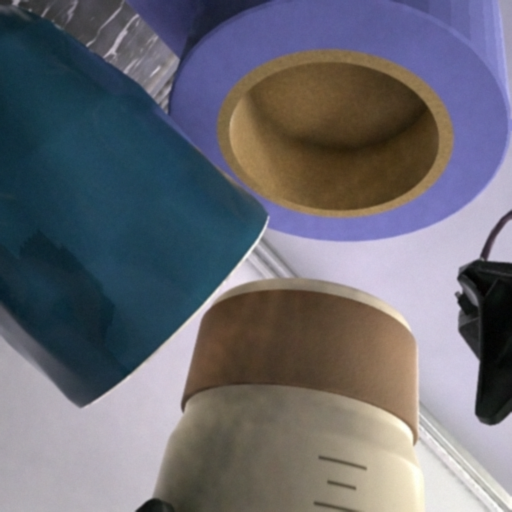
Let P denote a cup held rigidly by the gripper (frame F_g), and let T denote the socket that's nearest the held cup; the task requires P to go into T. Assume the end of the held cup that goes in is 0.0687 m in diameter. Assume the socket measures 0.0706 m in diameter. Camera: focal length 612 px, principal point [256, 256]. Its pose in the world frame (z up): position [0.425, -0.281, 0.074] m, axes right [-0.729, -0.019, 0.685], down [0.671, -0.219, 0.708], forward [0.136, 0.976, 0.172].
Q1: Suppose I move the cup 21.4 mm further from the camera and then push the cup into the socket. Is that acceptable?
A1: Not yet. That move goes the wrong way. Move the cup 21.4 mm nearer to the camera. Then push it straight in.
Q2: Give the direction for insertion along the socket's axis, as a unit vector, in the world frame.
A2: [-0.59, 0.70, -0.39]
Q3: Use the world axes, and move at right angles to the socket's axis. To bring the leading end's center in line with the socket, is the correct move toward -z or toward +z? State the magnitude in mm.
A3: -z, 11.4 mm
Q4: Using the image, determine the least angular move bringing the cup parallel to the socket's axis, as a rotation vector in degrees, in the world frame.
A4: [1, 0, 0]
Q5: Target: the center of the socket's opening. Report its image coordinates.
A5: [331, 146]
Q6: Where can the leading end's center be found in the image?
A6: [308, 327]
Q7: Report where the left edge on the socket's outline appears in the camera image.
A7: [229, 136]
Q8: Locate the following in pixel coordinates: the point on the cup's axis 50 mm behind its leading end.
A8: [289, 489]
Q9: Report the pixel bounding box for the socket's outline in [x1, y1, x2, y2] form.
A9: [230, 61, 438, 210]
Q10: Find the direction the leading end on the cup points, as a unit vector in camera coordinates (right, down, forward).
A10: [0.15, -0.84, 0.53]
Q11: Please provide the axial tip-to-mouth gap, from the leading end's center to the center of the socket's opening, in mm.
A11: 58.5 mm
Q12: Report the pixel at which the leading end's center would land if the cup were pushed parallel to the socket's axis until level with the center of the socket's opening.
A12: [325, 186]
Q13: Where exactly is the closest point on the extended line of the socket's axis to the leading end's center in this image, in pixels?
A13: [313, 293]
